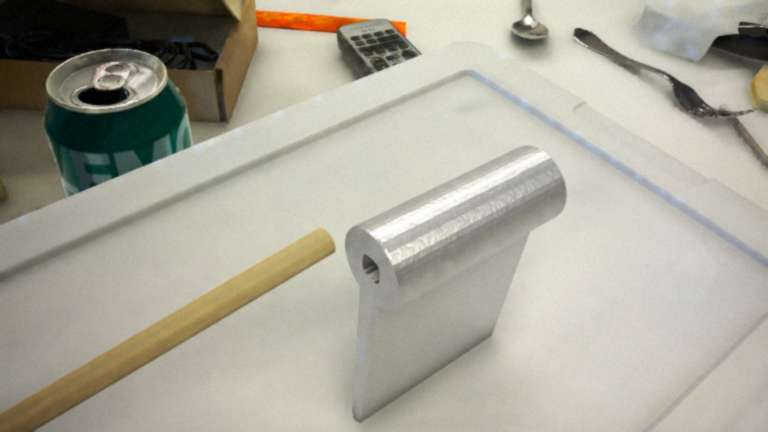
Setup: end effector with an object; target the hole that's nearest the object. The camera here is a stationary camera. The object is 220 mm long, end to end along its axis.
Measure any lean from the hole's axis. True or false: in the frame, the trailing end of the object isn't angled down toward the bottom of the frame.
False
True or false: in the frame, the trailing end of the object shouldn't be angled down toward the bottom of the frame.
True
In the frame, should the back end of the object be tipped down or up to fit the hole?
up
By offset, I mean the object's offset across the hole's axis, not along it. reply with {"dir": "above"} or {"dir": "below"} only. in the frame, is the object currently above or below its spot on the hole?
{"dir": "above"}
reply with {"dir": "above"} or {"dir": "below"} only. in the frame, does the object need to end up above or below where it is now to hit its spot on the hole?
{"dir": "below"}
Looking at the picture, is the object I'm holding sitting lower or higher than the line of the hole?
higher
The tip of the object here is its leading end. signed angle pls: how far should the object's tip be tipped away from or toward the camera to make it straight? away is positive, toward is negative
+8°
